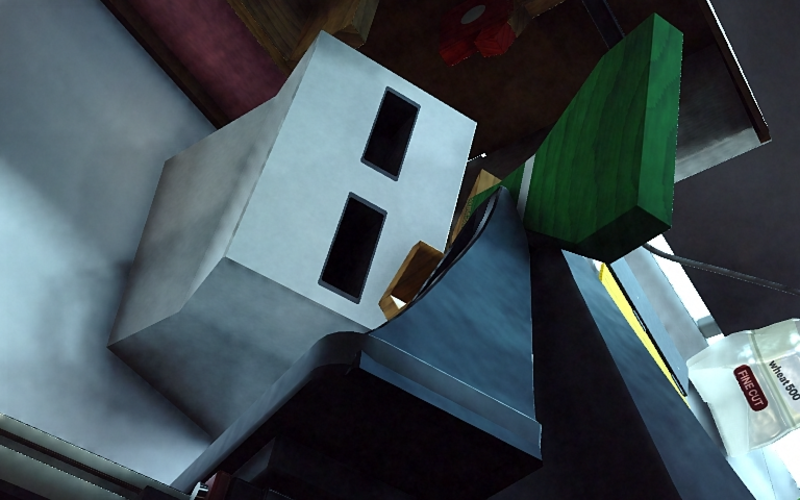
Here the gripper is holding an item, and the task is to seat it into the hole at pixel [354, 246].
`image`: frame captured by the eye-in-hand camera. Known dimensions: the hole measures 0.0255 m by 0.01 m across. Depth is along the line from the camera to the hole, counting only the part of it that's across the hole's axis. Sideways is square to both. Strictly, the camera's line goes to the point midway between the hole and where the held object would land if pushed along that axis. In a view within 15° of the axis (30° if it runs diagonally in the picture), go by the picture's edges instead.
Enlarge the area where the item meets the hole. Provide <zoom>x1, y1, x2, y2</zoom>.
<zoom>250, 100, 650, 500</zoom>
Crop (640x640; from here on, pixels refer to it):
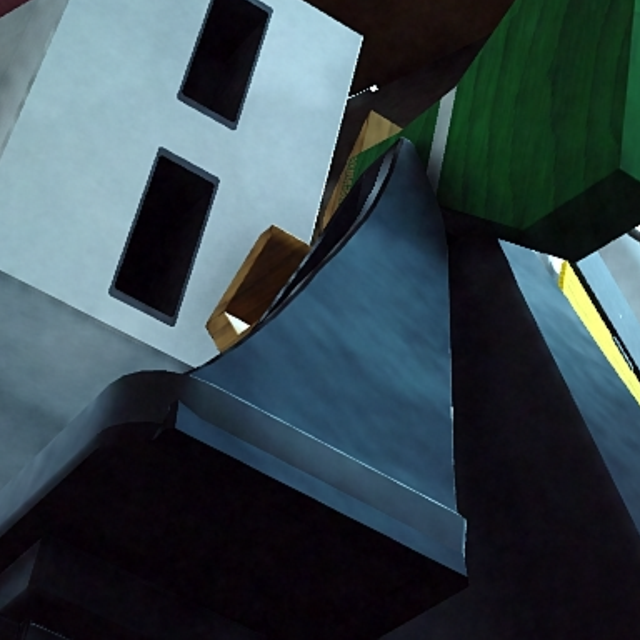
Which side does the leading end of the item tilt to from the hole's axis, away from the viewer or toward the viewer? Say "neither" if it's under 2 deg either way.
neither
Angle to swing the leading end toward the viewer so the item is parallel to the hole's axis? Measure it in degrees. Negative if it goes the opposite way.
-1
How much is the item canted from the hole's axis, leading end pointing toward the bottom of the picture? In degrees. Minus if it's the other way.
-1
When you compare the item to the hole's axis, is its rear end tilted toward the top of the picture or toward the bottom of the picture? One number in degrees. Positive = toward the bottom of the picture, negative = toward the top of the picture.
1
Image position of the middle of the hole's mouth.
(166, 234)
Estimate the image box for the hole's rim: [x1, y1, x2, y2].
[113, 154, 215, 318]
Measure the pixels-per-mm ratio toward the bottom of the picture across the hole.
6.7
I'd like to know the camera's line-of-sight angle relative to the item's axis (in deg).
38 deg
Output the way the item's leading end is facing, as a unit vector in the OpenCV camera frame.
[-0.51, 0.42, 0.75]
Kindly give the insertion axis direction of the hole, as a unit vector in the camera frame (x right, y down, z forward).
[-0.48, 0.42, 0.77]
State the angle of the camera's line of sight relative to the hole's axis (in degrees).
38 deg
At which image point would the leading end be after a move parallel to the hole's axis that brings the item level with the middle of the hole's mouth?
(206, 350)
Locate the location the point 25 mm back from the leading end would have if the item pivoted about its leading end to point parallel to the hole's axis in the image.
(316, 265)
